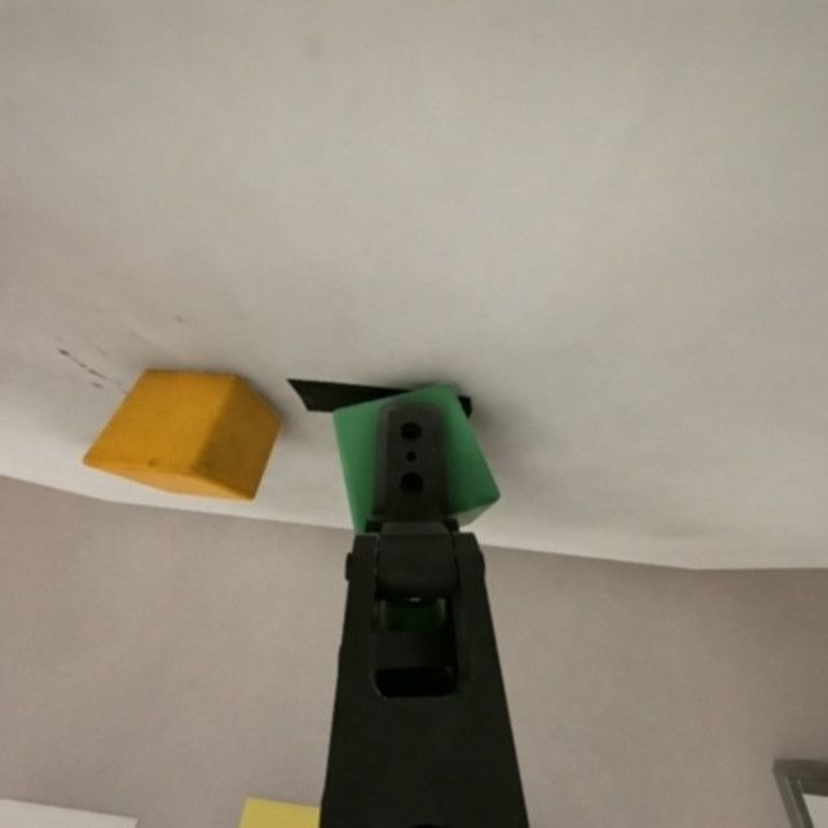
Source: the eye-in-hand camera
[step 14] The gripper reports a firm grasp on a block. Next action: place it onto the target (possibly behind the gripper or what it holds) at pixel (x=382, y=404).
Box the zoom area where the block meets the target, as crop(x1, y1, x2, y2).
crop(250, 200, 630, 580)
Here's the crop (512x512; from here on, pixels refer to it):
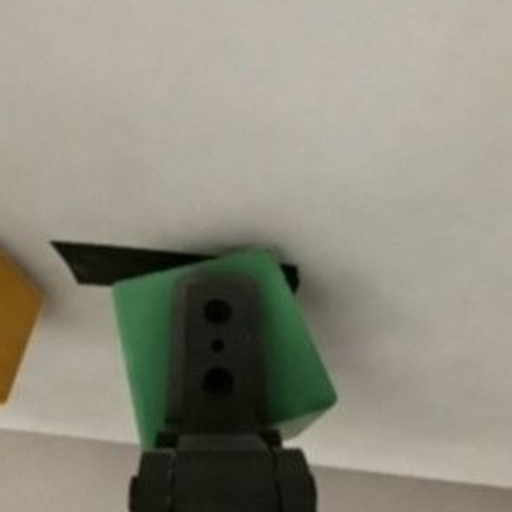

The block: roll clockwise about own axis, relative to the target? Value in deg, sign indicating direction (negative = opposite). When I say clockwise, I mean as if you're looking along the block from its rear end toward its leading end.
+1

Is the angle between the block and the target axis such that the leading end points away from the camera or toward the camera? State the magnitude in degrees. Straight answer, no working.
away, 4°

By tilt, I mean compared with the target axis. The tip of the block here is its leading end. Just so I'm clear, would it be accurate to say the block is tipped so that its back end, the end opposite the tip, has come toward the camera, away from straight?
Yes

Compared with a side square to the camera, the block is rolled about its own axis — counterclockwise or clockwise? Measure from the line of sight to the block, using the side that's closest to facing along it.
clockwise

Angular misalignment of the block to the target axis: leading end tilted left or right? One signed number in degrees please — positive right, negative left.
-23

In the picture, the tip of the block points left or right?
left

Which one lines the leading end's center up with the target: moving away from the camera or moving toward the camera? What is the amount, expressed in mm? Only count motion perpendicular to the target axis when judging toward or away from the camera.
away, 6.8 mm

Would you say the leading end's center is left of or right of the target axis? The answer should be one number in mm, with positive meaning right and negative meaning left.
+6.8
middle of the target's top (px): (179, 275)
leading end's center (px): (194, 301)
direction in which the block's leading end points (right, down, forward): [-0.29, -0.83, 0.47]
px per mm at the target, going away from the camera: 1.4
